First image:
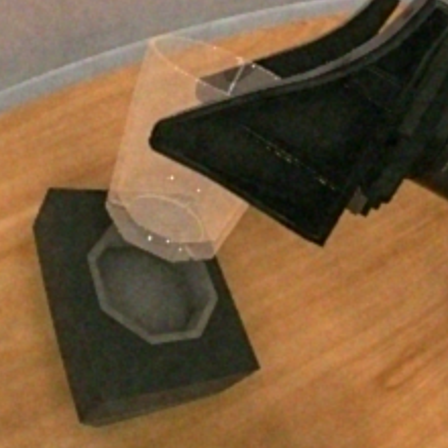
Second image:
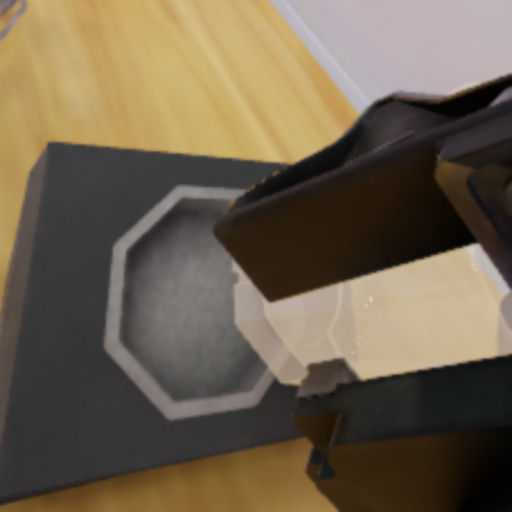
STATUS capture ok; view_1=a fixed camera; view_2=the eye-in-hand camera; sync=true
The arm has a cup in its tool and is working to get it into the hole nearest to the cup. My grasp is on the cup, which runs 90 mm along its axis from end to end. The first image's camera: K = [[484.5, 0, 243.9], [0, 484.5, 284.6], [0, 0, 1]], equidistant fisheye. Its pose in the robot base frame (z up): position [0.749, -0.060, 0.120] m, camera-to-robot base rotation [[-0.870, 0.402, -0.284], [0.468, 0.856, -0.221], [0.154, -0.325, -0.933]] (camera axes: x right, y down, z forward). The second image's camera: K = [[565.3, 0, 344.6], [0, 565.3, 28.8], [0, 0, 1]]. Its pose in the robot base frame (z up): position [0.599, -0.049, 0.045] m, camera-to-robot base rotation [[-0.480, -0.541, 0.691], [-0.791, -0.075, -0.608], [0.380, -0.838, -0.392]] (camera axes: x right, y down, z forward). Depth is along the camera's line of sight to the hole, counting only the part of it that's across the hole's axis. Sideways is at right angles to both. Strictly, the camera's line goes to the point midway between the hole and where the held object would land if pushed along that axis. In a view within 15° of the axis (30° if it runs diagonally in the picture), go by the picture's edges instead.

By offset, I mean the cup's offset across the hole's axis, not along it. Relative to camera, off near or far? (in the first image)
Far
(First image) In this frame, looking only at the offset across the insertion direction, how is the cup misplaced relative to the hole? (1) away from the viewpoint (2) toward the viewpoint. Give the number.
1
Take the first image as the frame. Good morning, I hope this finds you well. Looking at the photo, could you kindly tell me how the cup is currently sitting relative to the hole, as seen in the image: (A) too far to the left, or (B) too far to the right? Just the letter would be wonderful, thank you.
A
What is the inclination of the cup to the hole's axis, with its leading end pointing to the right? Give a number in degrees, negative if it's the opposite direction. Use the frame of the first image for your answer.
13
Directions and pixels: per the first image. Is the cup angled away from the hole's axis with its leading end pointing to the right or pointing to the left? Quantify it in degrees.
Right, 13 degrees
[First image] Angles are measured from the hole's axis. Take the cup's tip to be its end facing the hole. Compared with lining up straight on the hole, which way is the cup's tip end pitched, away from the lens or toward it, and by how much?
Toward the lens, 10°
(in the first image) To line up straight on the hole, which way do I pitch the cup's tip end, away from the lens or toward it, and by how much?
Away from the lens, 10°
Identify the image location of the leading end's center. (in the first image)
(164, 222)
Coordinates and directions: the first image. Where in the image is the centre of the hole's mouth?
(155, 278)
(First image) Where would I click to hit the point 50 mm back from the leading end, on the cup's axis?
(200, 144)
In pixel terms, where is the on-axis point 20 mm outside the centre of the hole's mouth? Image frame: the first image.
(171, 259)
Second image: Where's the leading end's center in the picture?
(298, 278)
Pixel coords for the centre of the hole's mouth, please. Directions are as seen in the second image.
(215, 290)
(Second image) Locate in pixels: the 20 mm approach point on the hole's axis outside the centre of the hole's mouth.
(238, 281)
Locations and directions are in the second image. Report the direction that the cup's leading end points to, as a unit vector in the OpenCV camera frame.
[-0.77, 0.40, 0.50]
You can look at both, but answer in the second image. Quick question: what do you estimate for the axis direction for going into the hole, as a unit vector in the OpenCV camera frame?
[-0.57, 0.46, 0.68]
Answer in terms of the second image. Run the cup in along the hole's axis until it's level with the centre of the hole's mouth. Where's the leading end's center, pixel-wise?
(265, 288)
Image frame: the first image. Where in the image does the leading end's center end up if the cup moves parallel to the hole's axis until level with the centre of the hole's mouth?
(145, 246)
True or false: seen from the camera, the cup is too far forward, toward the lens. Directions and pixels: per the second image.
False
